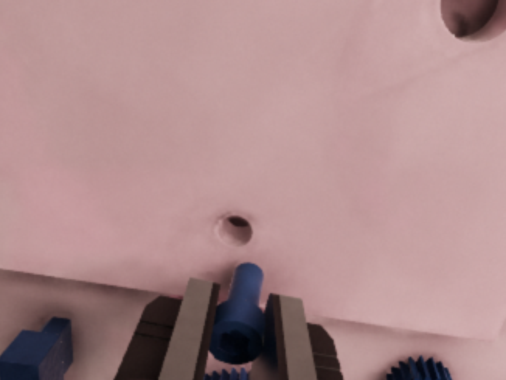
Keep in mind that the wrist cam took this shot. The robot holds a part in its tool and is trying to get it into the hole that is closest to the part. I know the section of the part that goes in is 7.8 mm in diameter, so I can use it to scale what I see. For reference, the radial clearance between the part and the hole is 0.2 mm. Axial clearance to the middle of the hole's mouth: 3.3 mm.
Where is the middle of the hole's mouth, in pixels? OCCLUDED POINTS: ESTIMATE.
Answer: x=235, y=232
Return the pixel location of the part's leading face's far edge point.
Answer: x=245, y=286
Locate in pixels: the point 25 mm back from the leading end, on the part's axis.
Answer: x=235, y=338
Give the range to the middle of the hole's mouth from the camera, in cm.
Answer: 12.8 cm
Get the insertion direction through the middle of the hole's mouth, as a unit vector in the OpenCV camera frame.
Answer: [0.06, -0.45, 0.89]
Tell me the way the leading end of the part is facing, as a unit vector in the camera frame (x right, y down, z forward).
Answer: [0.07, -0.51, 0.86]
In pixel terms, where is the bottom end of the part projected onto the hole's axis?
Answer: x=233, y=237
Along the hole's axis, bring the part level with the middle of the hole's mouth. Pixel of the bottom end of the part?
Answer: x=250, y=268
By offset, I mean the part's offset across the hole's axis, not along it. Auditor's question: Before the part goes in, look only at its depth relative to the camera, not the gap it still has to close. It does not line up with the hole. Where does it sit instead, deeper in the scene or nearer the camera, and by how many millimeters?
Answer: Deeper in the scene, 9 mm
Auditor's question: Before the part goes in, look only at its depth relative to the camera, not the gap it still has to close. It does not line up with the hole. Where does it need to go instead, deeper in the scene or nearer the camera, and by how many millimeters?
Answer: Nearer the camera, 9 mm
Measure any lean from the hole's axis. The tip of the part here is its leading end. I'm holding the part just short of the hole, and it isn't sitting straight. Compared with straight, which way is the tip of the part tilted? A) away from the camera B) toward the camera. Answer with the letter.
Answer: B
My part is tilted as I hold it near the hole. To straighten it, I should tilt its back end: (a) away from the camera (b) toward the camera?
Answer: b
